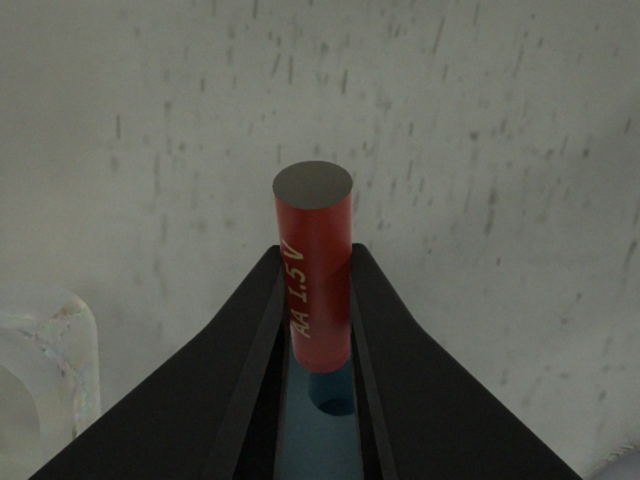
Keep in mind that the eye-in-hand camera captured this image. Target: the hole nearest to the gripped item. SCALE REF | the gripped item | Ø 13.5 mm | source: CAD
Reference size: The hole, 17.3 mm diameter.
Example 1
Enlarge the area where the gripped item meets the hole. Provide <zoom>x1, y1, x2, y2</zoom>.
<zoom>170, 70, 530, 430</zoom>
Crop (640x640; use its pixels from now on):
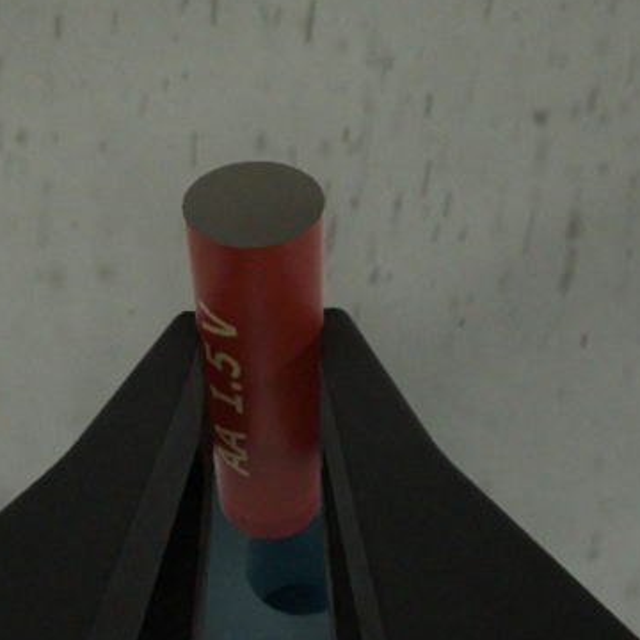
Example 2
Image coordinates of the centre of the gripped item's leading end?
[270, 498]
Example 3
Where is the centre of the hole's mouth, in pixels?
[300, 561]
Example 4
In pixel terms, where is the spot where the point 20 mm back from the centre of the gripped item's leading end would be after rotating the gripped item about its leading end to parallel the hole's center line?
[266, 405]
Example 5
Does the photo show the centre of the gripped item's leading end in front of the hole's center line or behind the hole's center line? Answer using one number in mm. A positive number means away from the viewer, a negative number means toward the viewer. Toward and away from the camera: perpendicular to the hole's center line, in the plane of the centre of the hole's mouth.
-3.3
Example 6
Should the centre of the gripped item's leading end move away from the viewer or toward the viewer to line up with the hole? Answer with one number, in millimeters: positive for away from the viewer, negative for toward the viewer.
3.3
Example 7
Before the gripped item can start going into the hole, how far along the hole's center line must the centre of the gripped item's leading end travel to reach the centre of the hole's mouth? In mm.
22.8 mm
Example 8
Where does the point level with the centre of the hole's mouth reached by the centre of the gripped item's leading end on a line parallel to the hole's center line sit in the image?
[274, 581]
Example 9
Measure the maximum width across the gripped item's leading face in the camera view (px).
102 px
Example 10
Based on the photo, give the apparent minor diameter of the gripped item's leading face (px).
86 px
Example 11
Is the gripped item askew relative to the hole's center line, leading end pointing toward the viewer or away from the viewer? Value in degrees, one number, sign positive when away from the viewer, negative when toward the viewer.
-1
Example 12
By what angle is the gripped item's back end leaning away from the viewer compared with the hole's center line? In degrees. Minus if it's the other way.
1
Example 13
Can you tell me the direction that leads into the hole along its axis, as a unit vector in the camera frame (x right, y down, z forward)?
[0.03, 0.71, 0.70]
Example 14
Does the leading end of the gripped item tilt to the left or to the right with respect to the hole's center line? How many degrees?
0°
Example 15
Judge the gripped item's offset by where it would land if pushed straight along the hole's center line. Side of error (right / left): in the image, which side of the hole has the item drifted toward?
Left
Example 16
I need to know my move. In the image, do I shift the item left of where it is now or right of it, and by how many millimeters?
Right of it, 4.0 mm
